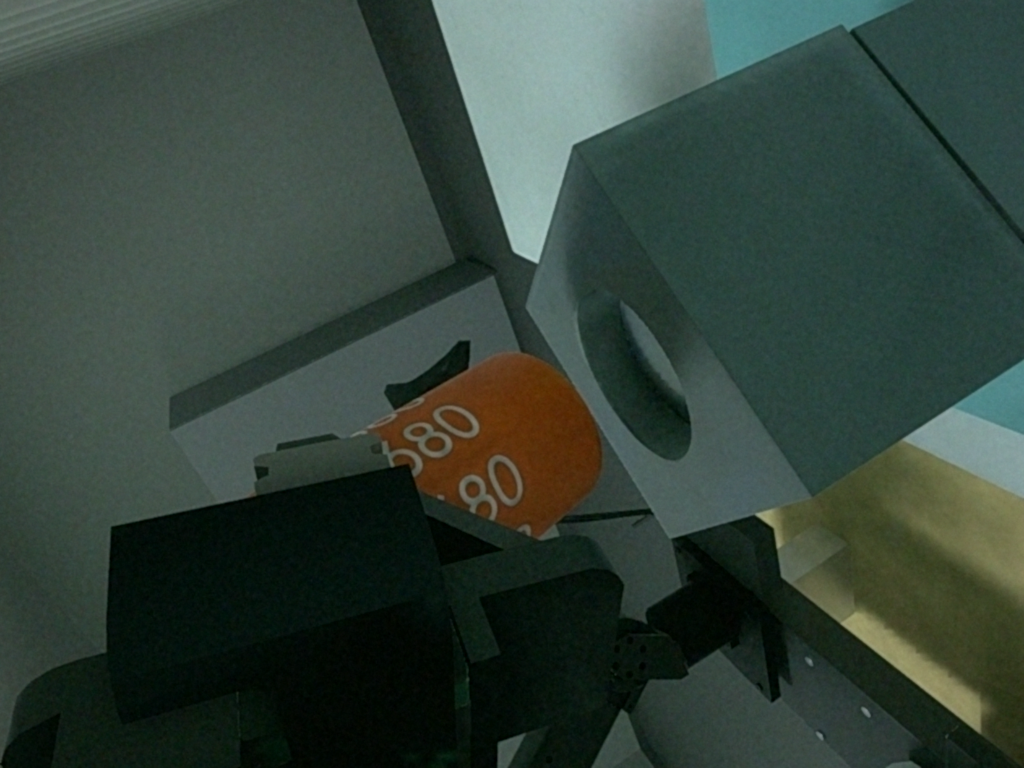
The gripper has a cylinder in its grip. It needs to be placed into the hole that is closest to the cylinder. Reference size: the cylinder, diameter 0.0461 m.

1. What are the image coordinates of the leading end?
(534, 428)
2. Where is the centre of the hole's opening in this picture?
(629, 376)
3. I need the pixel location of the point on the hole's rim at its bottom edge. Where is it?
(677, 459)
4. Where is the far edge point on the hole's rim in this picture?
(601, 391)
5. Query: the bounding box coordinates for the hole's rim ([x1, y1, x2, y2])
[577, 289, 691, 459]
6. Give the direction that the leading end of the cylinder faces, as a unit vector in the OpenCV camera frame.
[0.65, -0.40, 0.64]
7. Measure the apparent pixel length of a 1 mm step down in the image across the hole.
3.7
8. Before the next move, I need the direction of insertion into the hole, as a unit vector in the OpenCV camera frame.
[0.86, -0.45, 0.24]
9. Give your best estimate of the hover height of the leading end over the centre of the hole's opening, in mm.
27.6 mm
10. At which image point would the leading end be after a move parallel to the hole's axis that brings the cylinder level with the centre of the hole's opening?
(617, 383)
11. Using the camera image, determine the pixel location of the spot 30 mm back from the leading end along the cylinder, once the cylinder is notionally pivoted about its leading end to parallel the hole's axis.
(437, 481)
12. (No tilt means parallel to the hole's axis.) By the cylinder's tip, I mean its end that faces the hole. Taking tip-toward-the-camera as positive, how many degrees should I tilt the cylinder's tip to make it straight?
26 degrees
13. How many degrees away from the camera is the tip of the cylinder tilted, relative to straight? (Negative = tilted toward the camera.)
26°
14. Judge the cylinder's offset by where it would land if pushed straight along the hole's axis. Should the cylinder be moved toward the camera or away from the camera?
toward the camera
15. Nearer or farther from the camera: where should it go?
nearer
